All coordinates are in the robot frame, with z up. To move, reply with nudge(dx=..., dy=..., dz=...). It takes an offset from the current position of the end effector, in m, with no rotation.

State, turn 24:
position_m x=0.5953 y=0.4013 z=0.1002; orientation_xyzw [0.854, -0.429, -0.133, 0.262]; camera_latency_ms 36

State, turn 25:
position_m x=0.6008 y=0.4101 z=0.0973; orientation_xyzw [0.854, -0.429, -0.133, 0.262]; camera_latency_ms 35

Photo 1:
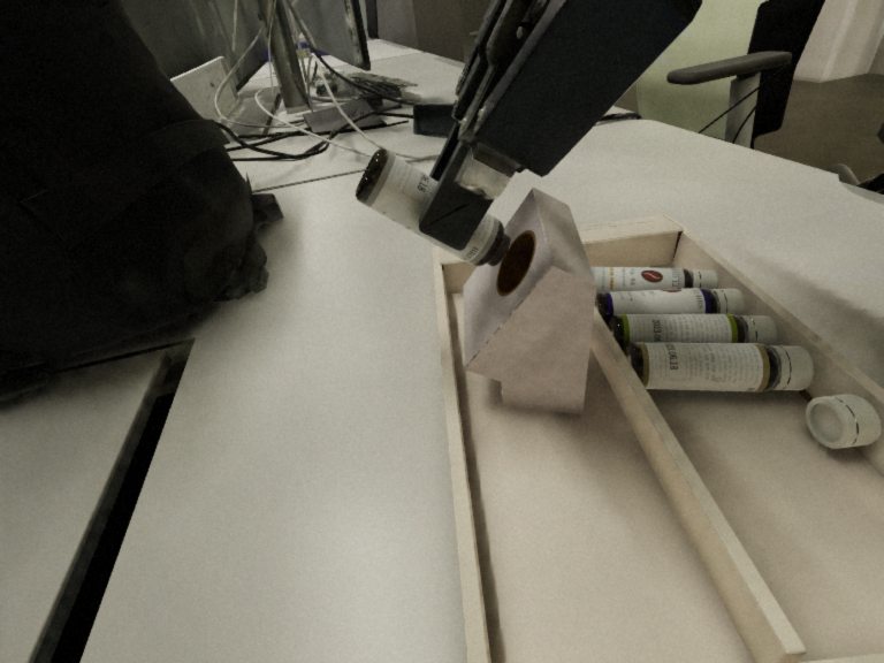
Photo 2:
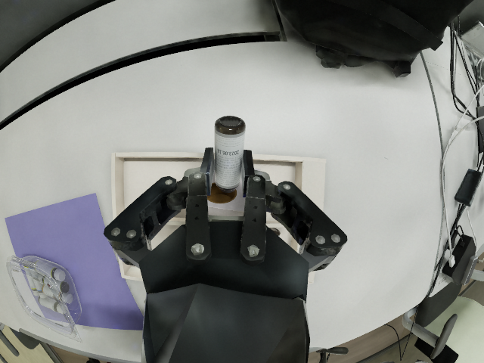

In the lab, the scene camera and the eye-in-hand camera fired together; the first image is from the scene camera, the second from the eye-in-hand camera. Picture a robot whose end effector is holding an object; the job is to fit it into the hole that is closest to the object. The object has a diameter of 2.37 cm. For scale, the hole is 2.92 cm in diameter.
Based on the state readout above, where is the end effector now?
x=0.6008 y=0.4101 z=0.0973

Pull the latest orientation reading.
[0.854, -0.429, -0.133, 0.262]
